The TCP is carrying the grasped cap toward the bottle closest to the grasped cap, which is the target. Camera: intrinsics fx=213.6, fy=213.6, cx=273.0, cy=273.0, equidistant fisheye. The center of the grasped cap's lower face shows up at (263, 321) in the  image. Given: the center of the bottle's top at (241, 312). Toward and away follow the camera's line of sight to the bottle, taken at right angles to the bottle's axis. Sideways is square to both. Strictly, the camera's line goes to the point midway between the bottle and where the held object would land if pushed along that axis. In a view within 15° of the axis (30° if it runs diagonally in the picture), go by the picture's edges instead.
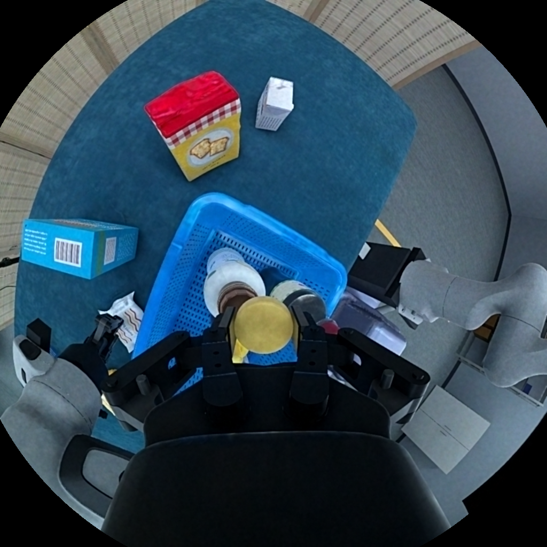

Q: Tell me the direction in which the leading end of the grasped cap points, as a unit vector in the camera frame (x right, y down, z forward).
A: [-0.04, -0.21, 0.98]
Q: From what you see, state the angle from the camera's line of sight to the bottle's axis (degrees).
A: 24
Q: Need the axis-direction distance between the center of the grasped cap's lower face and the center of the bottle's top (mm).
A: 26.9
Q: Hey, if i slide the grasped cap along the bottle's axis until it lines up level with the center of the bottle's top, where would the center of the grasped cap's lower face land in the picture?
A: (256, 308)
